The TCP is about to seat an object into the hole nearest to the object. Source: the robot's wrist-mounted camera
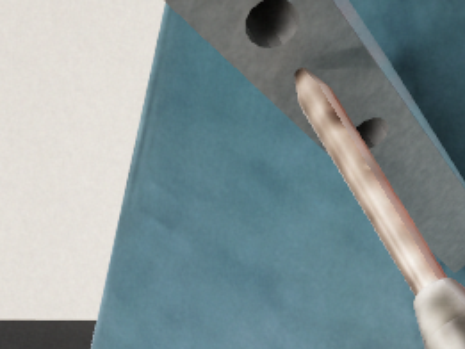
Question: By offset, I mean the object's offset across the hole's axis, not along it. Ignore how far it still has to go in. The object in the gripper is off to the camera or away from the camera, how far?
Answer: Away from the camera, 7 mm.

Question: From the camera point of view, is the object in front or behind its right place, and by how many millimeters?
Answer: Behind, 7 mm

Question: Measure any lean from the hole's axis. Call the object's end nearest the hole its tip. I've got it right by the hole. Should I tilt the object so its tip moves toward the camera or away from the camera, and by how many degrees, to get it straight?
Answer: Tip toward the camera, 5°

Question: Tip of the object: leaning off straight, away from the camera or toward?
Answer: Away

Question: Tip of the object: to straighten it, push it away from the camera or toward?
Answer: Toward
